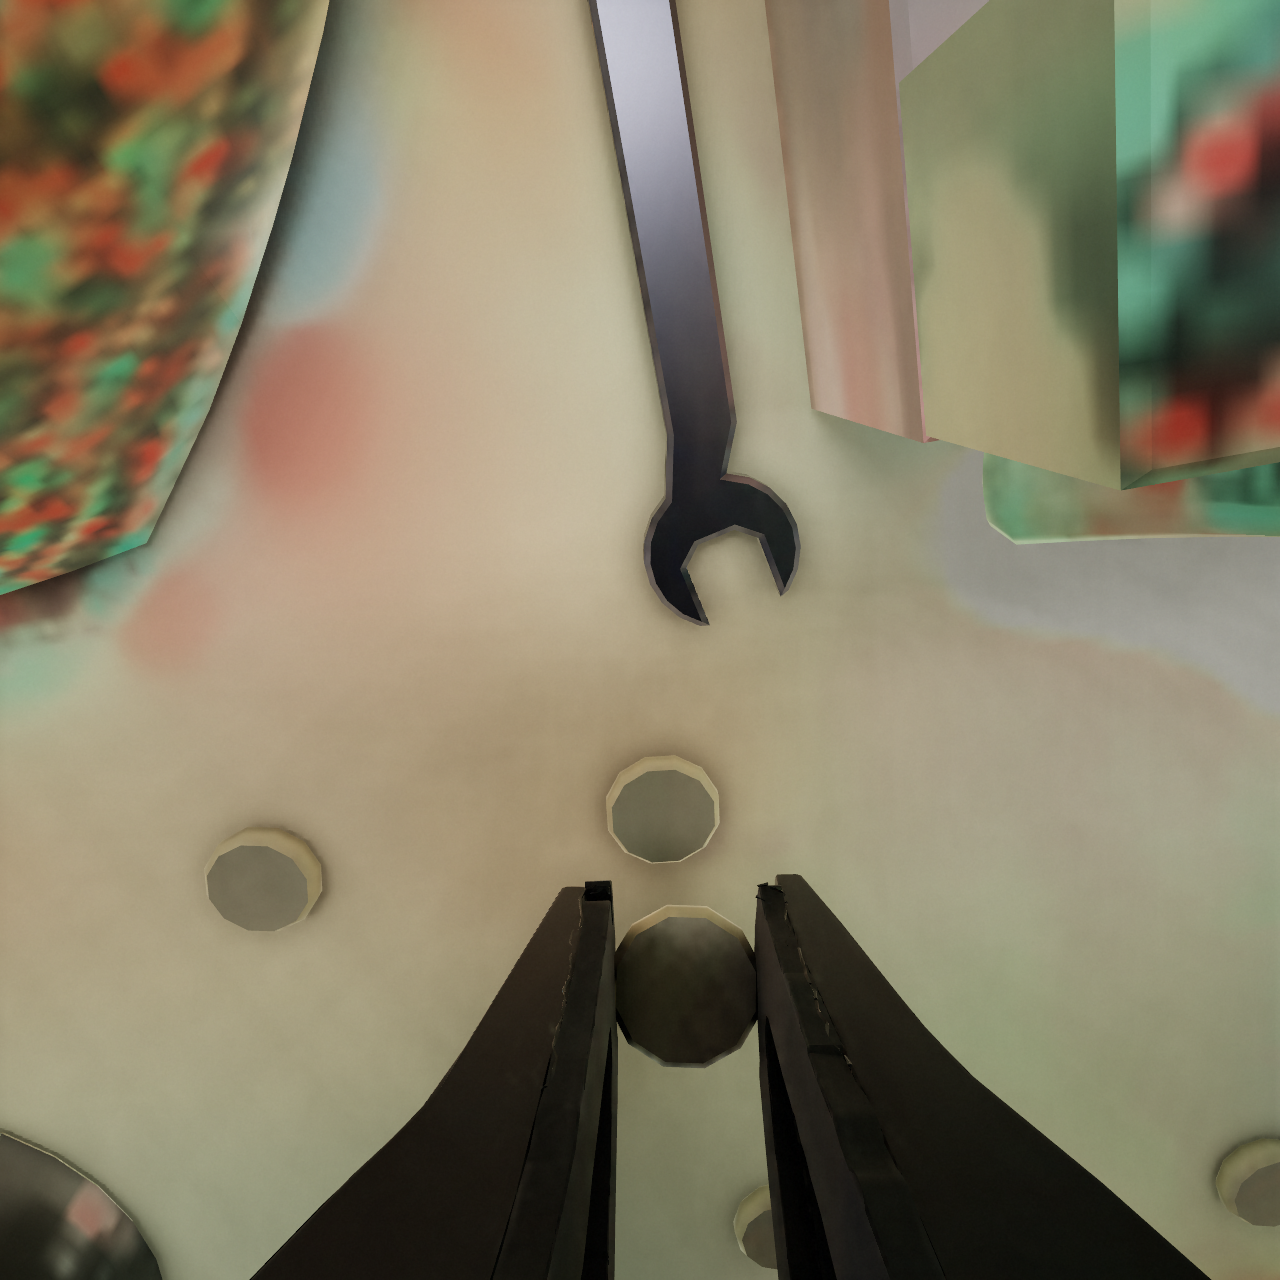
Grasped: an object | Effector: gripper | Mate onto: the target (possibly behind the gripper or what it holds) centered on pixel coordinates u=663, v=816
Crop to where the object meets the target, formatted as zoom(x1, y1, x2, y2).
zoom(440, 610, 860, 1030)
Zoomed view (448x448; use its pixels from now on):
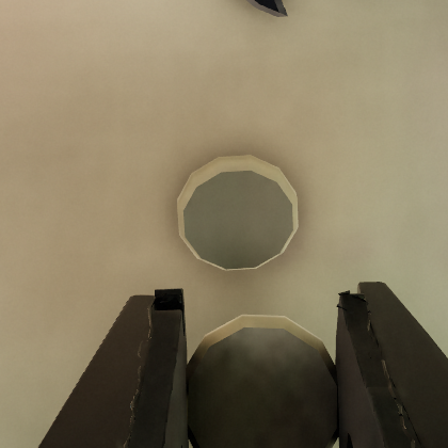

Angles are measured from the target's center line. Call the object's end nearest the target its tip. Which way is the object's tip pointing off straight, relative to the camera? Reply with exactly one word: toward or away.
away

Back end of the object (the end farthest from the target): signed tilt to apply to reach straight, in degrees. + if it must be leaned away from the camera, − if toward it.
26°

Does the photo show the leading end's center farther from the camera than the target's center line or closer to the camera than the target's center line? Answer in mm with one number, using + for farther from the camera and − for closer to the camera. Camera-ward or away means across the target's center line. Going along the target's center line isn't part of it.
2.0

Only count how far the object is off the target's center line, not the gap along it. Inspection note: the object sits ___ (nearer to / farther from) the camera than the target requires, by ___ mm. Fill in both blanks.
Farther from, 2.0 mm

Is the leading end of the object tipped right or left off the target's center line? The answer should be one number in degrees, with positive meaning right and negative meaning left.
0

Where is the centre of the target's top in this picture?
[238, 220]

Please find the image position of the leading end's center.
[261, 393]

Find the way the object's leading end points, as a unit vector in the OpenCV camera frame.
[0.02, 0.13, 0.99]

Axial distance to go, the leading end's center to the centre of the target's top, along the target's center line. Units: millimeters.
32.1 mm

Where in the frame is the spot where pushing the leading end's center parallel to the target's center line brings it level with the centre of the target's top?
[242, 233]

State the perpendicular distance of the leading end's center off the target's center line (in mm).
2.0 mm

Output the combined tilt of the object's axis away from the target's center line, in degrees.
26 degrees
